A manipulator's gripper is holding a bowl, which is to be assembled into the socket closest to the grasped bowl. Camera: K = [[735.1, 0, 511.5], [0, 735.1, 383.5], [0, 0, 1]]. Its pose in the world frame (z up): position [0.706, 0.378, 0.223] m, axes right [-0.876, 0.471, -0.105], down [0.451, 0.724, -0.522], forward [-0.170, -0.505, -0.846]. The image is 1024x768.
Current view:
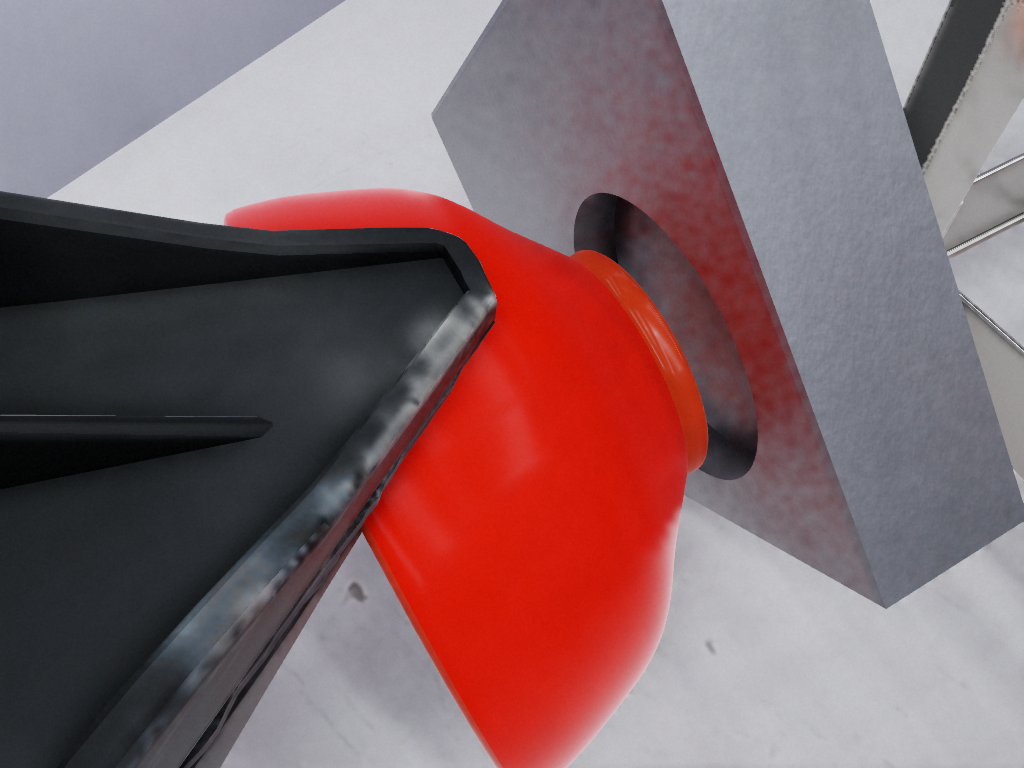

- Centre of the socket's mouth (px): (654, 341)
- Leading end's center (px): (635, 360)
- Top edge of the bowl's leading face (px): (577, 253)
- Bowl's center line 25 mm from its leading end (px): (527, 417)
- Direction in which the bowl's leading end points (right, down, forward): [0.87, -0.45, 0.18]
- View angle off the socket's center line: 69°
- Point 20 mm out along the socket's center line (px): (567, 386)
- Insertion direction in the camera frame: [0.88, -0.45, 0.17]
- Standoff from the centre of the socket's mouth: 4 mm
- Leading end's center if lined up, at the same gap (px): (636, 350)
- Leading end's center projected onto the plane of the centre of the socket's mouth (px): (652, 351)
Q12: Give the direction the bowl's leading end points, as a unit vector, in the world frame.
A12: [-1.00, -0.01, 0.00]
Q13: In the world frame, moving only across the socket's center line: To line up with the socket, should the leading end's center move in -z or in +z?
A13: +z
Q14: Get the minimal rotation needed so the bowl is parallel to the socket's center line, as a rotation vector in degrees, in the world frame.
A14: [0, 0, 0]
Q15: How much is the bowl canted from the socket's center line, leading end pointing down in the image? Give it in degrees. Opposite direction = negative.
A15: 0
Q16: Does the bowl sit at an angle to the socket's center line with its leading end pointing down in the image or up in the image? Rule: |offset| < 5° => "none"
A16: none
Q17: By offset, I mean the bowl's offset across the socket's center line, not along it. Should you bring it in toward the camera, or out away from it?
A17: In toward the camera
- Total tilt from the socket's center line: 0°
